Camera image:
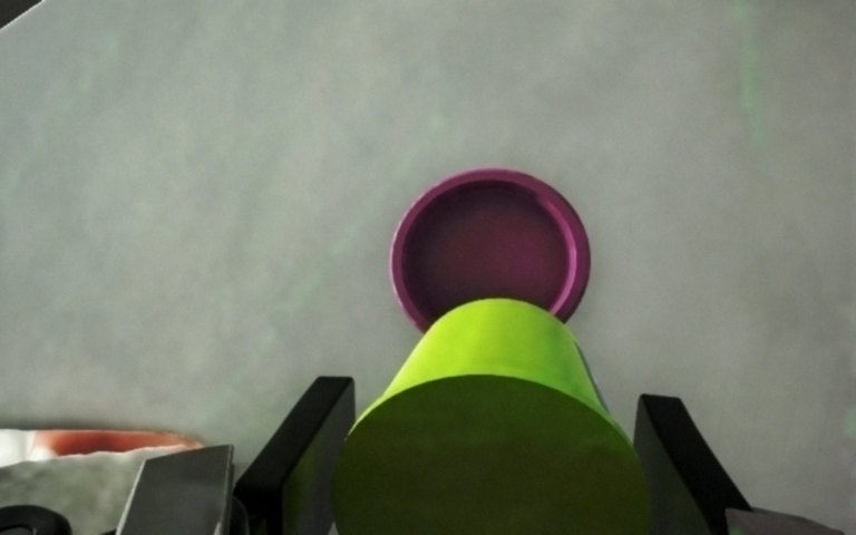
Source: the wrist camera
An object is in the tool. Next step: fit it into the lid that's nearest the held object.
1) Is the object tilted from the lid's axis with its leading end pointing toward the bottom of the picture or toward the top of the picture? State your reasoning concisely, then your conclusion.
Leading end at (498, 370)
30 mm back along its center line: (497, 446)
If it were straight, that would be at (484, 382)
The difference has a component of 65.5 px toward the bottom of the picture
At about 5.82 px/mm, that's 65.5 / 5.82 = 11.3 mm
Its top leans asin(11.3 / 30) = 22° that way, so its leading end points toward the top of the picture
=> Up
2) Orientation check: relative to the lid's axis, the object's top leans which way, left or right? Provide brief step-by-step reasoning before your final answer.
Leading end at (498, 370)
30 mm back along its center line: (497, 446)
If it were straight, that would be at (484, 382)
The difference has a component of 11.3 px right
At about 5.7 px/mm, that's 11.3 / 5.7 = 2.0 mm
Its top leans asin(2.0 / 30) = 4° that way, so its leading end points left
=> Right
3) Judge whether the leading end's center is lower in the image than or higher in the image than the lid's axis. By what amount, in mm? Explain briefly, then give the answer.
Leading end at (498, 370), lid at (486, 259)
Gap along the axis ≈ 11.3 mm
Pushed straight in, it lands at (502, 367)
Its miss has a component of 107.6 px toward the bottom of the picture
Scale that way ≈ 4.02 px/mm
Offset = 107.6 / 4.02 = 26.8 mm
=> 26.8 mm lower
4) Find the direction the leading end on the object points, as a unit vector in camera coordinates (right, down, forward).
[0.12, -0.27, 0.95]
